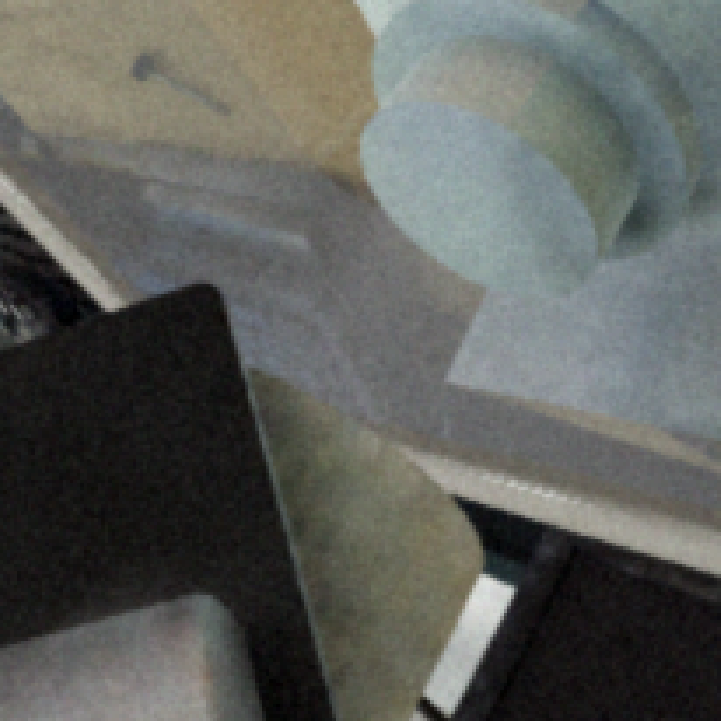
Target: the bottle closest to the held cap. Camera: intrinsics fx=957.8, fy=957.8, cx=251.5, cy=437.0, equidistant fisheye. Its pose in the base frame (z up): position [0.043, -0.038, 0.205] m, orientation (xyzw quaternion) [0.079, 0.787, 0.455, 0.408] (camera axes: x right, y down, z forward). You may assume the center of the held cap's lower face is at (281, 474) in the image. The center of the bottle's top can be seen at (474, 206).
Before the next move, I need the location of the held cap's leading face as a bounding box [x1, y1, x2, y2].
[90, 337, 485, 585]
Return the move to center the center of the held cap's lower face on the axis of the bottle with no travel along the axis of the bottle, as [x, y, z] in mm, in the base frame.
[-1.5, -0.9, 0.0]
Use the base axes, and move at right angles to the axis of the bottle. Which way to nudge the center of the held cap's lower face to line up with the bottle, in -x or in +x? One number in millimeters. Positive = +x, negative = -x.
-1
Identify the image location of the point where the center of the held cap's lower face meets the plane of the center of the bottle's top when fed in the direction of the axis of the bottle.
(466, 211)
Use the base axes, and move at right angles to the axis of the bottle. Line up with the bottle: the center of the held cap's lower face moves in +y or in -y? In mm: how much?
-y, 1 mm
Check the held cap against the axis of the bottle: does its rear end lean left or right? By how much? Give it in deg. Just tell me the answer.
right, 6 deg
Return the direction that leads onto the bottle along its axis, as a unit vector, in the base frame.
[0.00, 0.00, -1.00]
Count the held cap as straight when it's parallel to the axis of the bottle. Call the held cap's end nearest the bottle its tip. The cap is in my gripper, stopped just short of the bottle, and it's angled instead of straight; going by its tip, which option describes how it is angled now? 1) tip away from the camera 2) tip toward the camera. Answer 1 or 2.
1
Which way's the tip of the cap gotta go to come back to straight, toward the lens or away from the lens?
Toward
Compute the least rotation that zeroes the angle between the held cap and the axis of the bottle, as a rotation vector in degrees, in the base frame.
[1, 8, 0]
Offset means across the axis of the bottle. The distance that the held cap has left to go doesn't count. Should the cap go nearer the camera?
Yes
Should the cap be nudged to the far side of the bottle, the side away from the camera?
No
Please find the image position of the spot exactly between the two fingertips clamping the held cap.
(176, 476)
